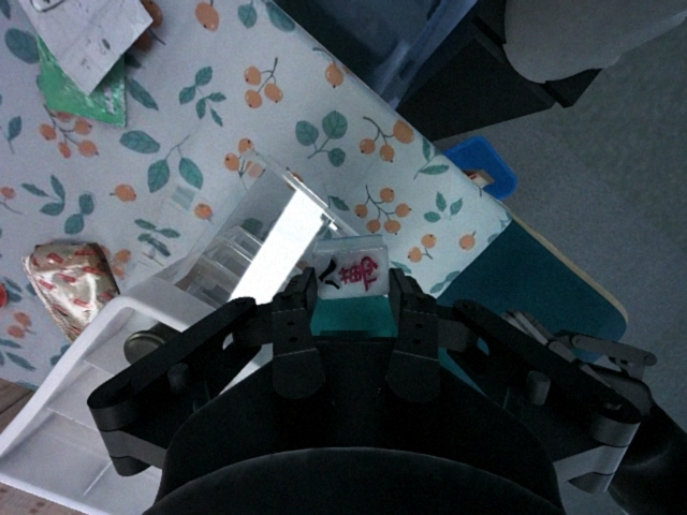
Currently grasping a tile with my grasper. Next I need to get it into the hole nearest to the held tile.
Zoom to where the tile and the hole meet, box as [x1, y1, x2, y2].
[270, 230, 450, 410]
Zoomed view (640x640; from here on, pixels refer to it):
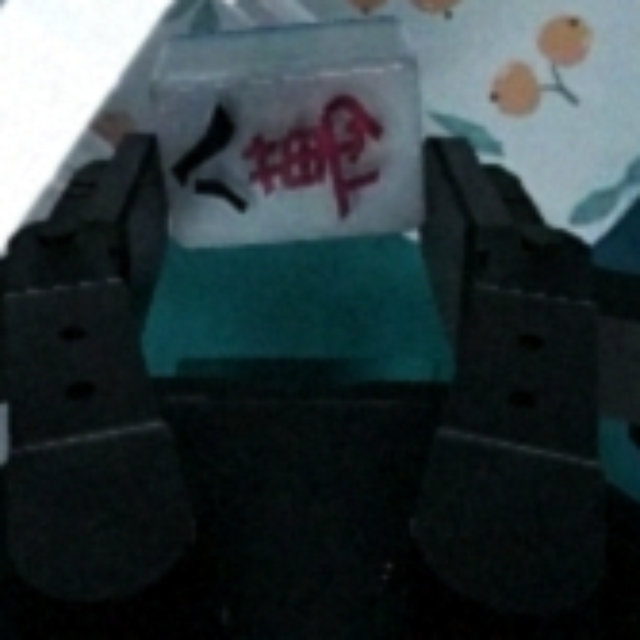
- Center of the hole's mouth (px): x=315, y=403
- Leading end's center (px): x=299, y=212
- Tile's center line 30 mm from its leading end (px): x=283, y=61
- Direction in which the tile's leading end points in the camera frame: [0.11, 0.91, 0.40]
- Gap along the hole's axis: 25.7 mm
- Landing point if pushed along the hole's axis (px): x=294, y=332
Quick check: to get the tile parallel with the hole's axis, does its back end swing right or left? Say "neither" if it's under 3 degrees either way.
Right
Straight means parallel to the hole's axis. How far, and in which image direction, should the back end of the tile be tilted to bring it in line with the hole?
7° to the right
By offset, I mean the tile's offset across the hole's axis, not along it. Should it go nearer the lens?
Yes
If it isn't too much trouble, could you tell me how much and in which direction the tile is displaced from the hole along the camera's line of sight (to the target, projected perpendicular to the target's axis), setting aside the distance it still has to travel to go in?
20.9 mm away from the camera
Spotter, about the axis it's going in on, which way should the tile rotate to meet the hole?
Counterclockwise
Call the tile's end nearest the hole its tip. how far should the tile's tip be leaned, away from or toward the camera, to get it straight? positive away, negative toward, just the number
-5°
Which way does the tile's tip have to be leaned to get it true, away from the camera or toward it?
Toward
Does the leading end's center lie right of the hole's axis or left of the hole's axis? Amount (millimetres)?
Left, 4.6 mm
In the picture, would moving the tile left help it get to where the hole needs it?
No
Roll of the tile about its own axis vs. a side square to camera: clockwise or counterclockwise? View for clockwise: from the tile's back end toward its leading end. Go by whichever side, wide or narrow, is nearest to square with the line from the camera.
Clockwise
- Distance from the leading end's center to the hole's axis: 21.4 mm
